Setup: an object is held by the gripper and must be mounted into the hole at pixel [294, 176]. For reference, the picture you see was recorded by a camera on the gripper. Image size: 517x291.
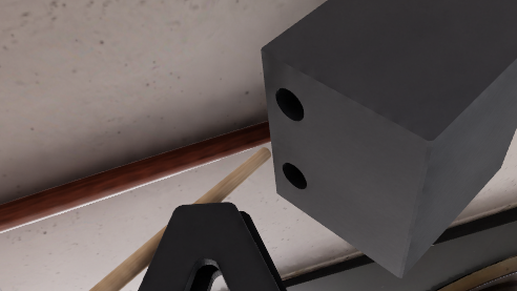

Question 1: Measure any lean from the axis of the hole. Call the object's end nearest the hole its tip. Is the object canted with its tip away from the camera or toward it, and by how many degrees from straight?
Tip toward the camera, 8.3°
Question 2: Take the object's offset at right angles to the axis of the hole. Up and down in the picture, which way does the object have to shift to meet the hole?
Down
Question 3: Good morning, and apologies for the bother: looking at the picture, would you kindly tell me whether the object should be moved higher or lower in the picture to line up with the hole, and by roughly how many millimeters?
Lower, by 9.6 mm
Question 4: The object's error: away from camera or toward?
Toward the camera.
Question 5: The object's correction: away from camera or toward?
Away from the camera.
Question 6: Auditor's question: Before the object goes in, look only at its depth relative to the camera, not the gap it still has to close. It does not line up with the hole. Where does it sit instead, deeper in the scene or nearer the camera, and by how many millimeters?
Nearer the camera, 6.8 mm
